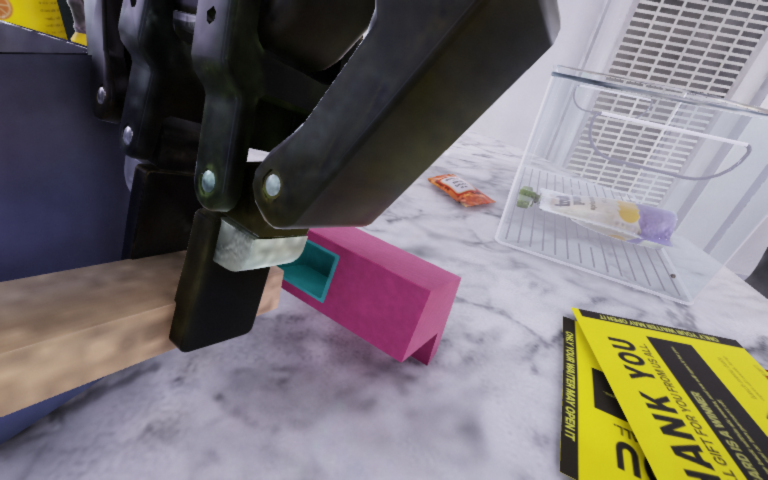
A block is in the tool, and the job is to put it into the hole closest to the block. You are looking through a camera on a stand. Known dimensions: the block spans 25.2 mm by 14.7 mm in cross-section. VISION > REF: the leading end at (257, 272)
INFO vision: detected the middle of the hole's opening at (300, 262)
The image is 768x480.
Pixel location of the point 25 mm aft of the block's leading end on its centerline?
(183, 293)
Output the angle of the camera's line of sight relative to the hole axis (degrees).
40
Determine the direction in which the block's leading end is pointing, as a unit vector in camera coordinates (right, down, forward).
[0.56, -0.16, 0.81]
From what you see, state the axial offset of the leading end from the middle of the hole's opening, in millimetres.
20.7
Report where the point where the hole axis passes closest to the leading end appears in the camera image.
(261, 266)
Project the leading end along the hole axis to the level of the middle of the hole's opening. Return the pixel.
(297, 267)
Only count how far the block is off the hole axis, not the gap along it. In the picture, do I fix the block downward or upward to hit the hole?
Fix it upward in the picture.
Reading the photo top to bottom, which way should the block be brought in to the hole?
Toward the top
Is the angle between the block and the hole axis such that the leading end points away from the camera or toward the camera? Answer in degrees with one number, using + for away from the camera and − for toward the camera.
-10
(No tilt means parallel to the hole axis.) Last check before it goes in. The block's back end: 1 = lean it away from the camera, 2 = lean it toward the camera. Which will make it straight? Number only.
2
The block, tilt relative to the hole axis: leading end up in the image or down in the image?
up
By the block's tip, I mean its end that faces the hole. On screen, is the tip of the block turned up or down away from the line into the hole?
up
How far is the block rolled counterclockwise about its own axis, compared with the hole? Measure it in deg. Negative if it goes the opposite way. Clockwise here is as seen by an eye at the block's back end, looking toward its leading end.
-1
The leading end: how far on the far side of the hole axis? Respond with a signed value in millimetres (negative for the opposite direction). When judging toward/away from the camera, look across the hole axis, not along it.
1.8
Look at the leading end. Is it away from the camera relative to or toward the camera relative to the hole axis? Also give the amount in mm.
1.8 mm away
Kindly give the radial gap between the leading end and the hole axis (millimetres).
2.6
